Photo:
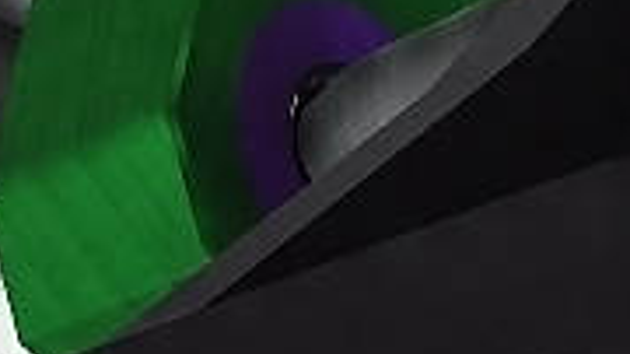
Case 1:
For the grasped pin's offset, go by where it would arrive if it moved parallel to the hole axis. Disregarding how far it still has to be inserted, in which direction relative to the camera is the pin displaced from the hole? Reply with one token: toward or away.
toward
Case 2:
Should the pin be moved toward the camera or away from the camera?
away from the camera
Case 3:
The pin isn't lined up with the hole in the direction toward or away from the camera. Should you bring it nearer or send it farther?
Farther
